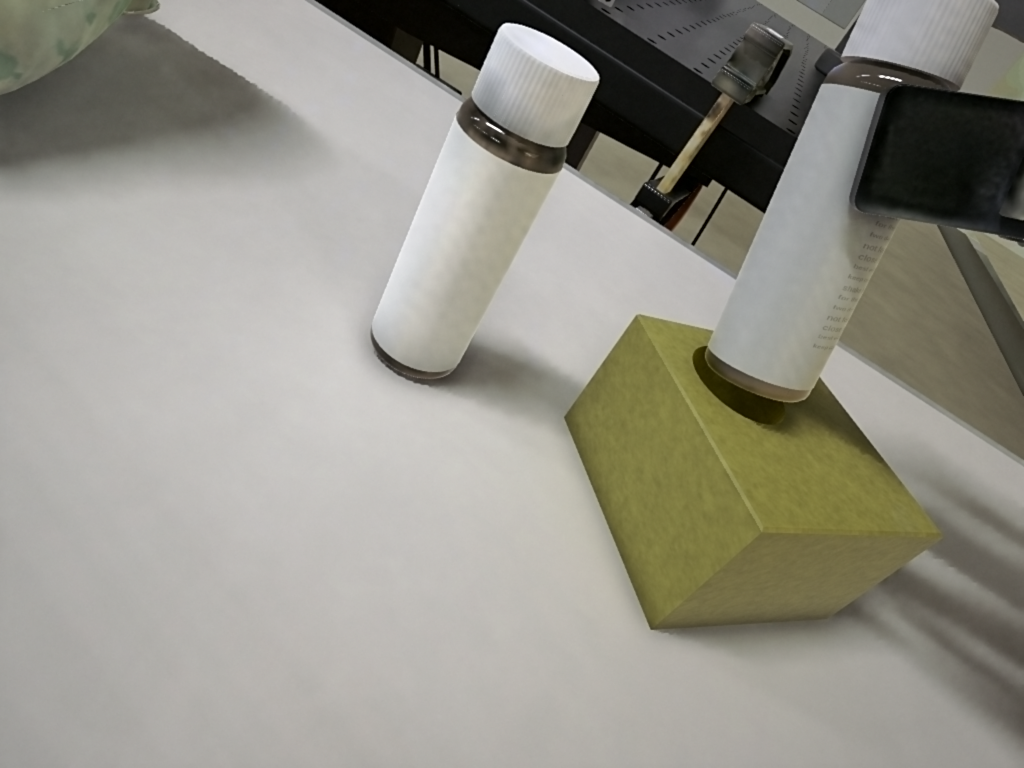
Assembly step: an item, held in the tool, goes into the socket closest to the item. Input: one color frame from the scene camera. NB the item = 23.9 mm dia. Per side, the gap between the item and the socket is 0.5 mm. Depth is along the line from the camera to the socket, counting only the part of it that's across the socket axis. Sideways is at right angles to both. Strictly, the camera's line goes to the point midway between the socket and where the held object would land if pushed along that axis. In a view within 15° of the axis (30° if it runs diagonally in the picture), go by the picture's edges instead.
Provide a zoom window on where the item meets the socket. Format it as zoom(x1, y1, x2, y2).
zoom(444, 0, 1024, 580)
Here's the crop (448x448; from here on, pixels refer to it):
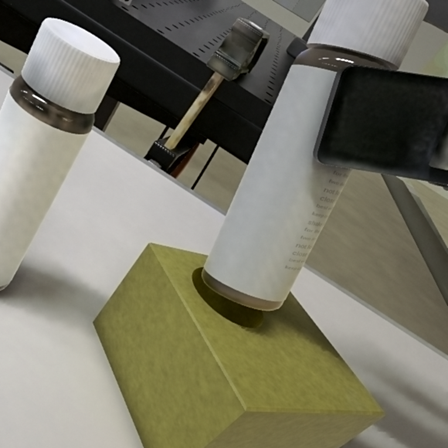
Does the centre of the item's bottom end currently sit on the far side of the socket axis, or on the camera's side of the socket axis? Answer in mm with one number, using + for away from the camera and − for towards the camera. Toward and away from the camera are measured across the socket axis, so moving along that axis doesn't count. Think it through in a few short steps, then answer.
Lower end at (238, 292), socket at (227, 296)
Gap along the axis ≈ 4.2 mm
Pushed straight in, it lands at (229, 302)
Its miss has a component of 3.9 px towards the camera
Scale that way ≈ 1.49 px/mm
Offset = 3.9 / 1.49 = 2.6 mm
Answer: -2.6
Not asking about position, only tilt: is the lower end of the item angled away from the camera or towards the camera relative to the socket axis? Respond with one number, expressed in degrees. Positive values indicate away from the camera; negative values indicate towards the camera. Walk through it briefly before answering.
If it were straight, the item would be seen about 66° from end-on
It's seen about 74° from end-on
Its back end leans 74 - 66 = 8° away from the camera, so its lower end points towards the camera
Answer: -8
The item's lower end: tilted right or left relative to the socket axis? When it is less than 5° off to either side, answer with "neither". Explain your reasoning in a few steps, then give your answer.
Lower end at (238, 292)
50 mm back along its center line: (322, 117)
If it were straight, that would be at (374, 143)
The difference has a component of 58.2 px left
At about 4.27 px/mm, that's 58.2 / 4.27 = 13.6 mm
Its back end leans asin(13.6 / 50) = 16° that way, so its lower end points right
Answer: Right
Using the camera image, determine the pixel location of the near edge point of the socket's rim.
(214, 310)
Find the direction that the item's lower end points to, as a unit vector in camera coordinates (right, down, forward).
[-0.28, 0.88, 0.39]
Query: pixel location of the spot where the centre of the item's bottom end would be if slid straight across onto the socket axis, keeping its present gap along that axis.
(236, 286)
